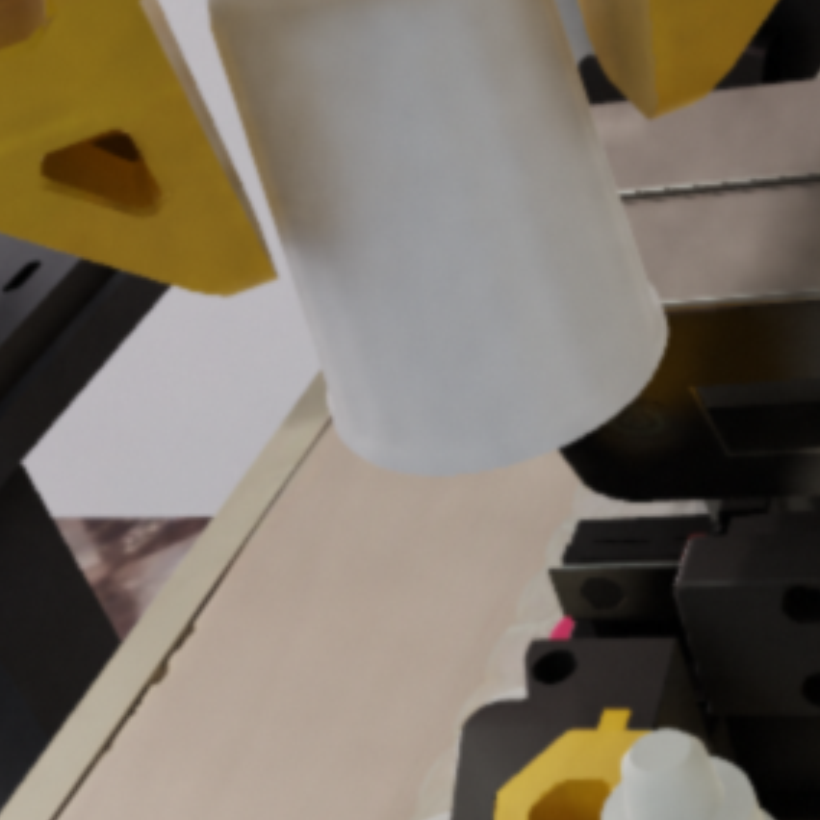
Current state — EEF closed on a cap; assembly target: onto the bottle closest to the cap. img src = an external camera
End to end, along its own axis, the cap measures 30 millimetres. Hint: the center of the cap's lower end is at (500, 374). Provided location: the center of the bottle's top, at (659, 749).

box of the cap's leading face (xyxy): [335, 279, 668, 479]
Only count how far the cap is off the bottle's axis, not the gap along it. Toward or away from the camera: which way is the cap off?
Away from the camera
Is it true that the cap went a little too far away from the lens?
Yes
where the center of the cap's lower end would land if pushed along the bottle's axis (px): (605, 696)
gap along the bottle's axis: 31 mm
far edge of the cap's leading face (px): (477, 296)
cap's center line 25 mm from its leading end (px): (385, 25)
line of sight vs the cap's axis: 61.1 degrees
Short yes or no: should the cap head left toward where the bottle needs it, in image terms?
No
